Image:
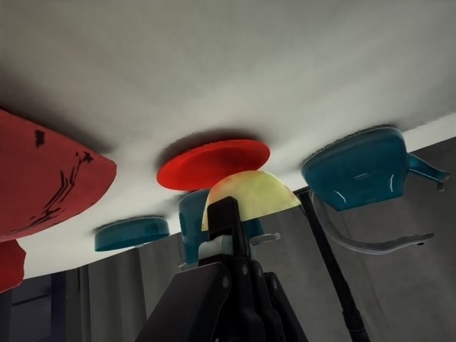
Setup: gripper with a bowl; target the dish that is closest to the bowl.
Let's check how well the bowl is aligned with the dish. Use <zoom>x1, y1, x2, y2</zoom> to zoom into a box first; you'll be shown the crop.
<zoom>50, 80, 300, 330</zoom>
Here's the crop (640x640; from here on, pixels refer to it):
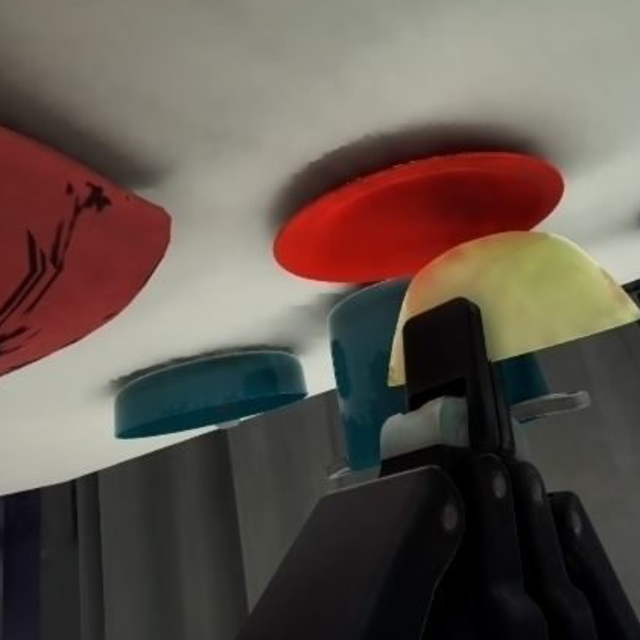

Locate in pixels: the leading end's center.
(483, 245)

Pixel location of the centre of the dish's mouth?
(421, 231)

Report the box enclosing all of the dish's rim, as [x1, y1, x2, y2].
[292, 167, 541, 277]

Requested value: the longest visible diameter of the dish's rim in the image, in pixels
256 px

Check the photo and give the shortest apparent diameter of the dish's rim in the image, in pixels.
90 px

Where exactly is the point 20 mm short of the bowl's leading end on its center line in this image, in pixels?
(499, 303)

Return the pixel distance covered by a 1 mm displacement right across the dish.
2.9

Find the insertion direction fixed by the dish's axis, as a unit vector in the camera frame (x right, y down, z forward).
[-0.26, -0.91, 0.32]

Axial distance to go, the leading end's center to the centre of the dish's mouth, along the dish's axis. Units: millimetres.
11.3 mm

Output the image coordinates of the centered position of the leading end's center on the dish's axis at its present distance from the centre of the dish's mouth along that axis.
(429, 262)

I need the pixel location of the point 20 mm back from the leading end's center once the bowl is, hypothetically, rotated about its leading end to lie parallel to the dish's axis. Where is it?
(500, 302)

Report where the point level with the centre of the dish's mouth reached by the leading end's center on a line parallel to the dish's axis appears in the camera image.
(473, 215)

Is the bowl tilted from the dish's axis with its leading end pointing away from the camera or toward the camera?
toward

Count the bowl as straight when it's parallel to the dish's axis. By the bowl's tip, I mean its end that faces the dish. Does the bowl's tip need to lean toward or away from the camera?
It needs to lean away from the camera.

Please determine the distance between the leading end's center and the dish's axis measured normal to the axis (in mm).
19.0 mm
